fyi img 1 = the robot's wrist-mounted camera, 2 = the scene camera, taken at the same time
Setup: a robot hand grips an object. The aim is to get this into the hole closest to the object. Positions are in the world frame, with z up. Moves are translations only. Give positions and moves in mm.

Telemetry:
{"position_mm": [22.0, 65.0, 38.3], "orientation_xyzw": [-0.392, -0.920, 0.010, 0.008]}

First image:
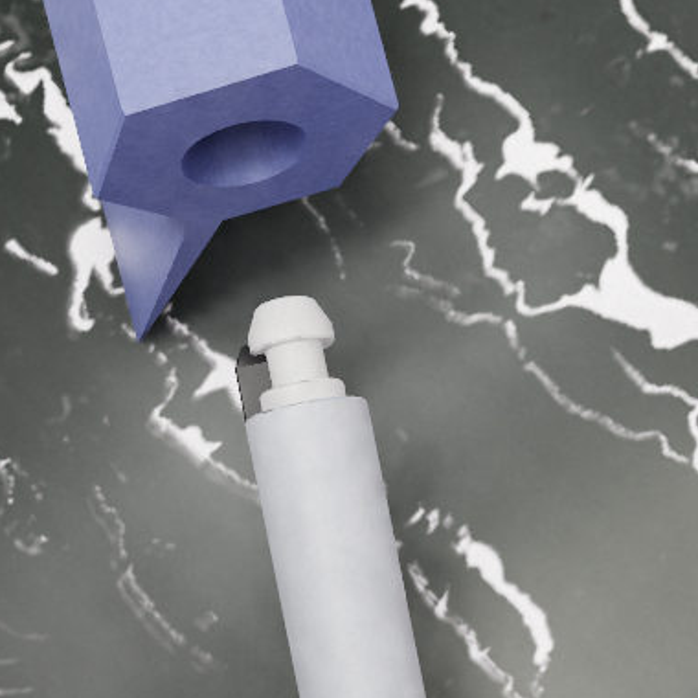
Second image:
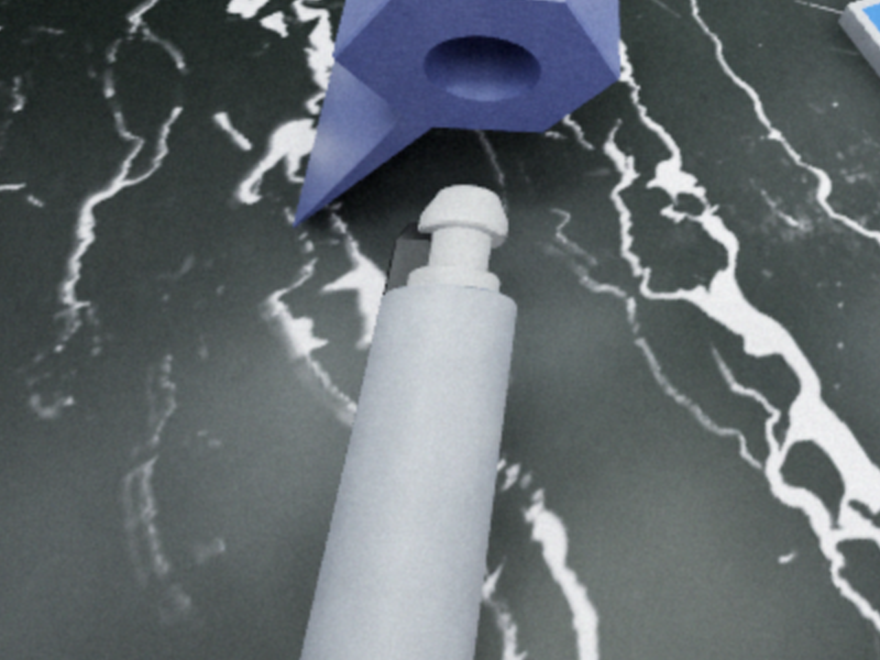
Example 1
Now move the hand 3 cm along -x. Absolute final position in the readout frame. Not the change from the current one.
[-8.0, 65.0, 38.3]
